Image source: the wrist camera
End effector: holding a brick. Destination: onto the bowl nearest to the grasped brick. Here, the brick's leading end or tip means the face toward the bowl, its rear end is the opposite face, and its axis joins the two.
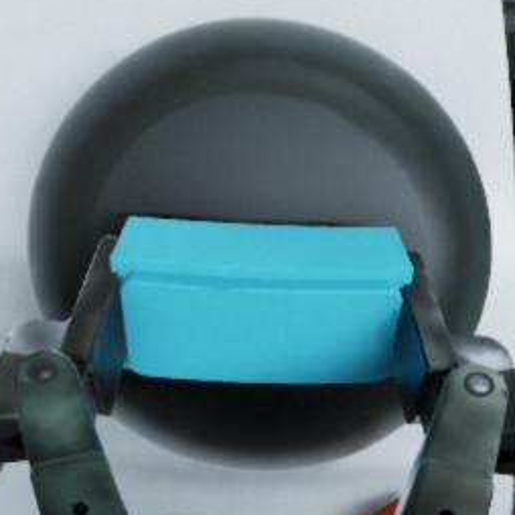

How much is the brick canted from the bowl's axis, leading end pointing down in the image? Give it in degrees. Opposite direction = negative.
-26
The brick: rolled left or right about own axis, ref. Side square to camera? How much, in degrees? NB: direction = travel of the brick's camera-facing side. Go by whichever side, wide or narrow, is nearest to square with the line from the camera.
right, 1°
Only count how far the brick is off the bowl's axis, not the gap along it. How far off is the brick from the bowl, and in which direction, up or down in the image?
4 mm down
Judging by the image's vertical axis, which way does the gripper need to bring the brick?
Up
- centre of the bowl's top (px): (258, 261)
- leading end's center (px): (260, 280)
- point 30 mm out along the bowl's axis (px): (258, 274)
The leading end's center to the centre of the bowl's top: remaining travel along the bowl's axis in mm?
Hard to tell when looking along the axis: roughly 0 to 13 mm. A look from the side would settle it.
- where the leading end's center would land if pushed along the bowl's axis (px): (260, 275)
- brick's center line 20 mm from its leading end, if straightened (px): (260, 292)
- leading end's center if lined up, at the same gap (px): (258, 264)
